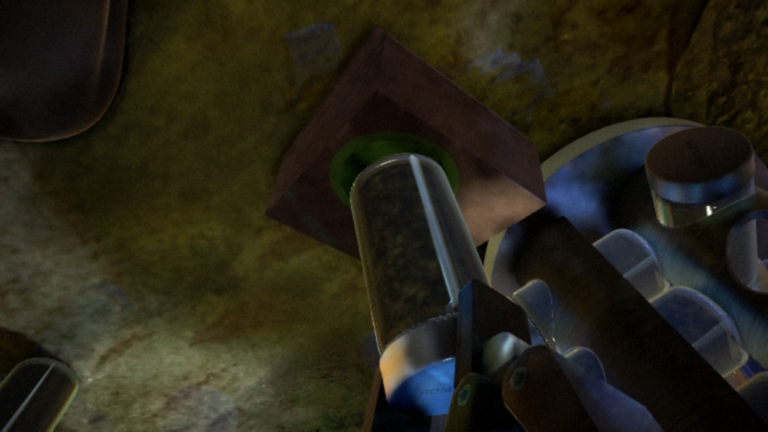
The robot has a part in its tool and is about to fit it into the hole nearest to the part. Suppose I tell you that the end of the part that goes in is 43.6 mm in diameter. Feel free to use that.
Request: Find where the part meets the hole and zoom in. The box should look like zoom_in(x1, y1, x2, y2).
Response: zoom_in(210, 32, 610, 432)
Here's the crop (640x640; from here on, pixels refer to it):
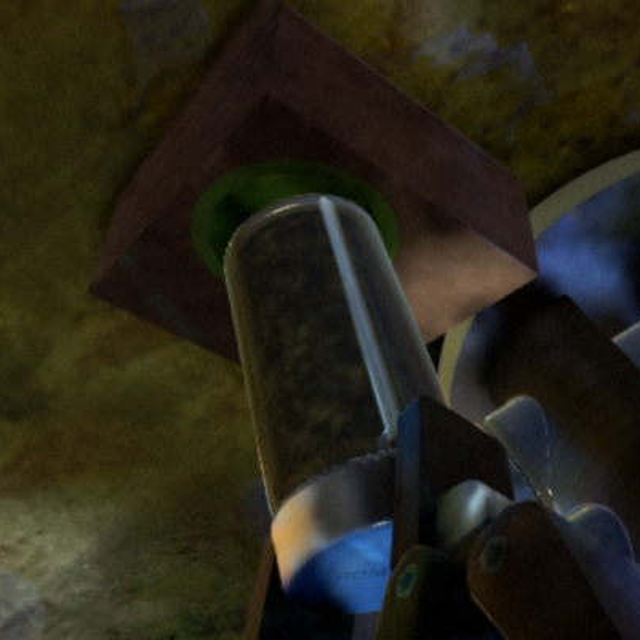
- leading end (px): (300, 250)
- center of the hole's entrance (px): (293, 239)
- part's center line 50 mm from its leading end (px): (343, 397)
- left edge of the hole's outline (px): (207, 231)
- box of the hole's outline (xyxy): [207, 174, 380, 295]
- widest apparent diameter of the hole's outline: 173 px
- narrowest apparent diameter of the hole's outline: 121 px
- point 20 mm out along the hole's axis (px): (288, 293)
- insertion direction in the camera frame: [0.09, -0.77, 0.64]
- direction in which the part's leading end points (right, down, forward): [-0.18, -0.72, 0.67]
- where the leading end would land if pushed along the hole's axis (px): (302, 233)
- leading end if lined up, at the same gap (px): (291, 257)
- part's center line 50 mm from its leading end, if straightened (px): (286, 406)

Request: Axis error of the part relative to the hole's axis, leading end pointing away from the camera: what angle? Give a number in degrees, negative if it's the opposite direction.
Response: +4

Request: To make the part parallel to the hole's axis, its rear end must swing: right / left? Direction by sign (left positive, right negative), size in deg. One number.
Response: +15

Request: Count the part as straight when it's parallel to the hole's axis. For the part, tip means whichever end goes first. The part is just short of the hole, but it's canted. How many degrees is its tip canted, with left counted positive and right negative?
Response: +15°

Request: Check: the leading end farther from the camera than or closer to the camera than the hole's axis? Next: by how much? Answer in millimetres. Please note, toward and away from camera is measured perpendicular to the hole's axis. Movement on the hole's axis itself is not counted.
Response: closer, 3.1 mm

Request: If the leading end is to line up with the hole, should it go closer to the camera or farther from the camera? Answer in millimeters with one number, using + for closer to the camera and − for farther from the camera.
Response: -3.1
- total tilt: 16°
